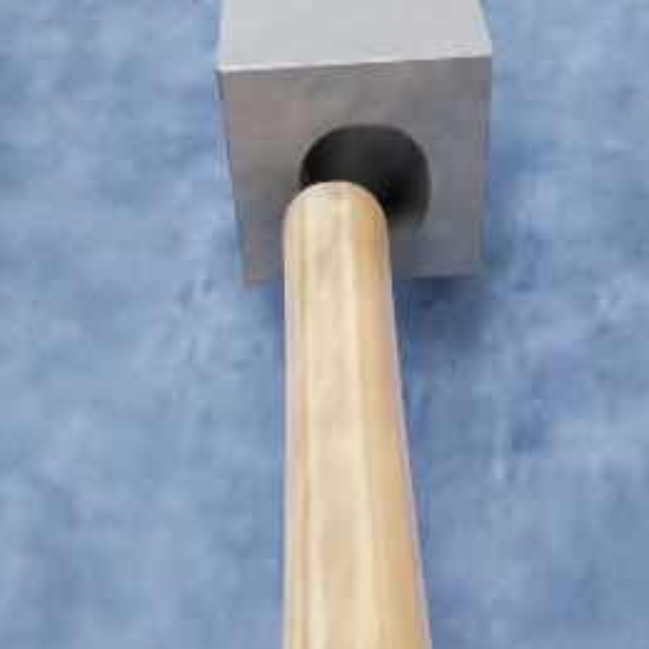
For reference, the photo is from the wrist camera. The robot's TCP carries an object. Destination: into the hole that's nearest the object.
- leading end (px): (335, 230)
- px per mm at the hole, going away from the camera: 4.0

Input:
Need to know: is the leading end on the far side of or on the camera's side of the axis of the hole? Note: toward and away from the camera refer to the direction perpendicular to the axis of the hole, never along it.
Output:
far side
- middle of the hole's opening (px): (365, 190)
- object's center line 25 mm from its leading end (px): (340, 322)
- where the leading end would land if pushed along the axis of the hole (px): (334, 220)
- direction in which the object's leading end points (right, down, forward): [-0.02, -0.57, 0.82]
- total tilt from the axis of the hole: 1°
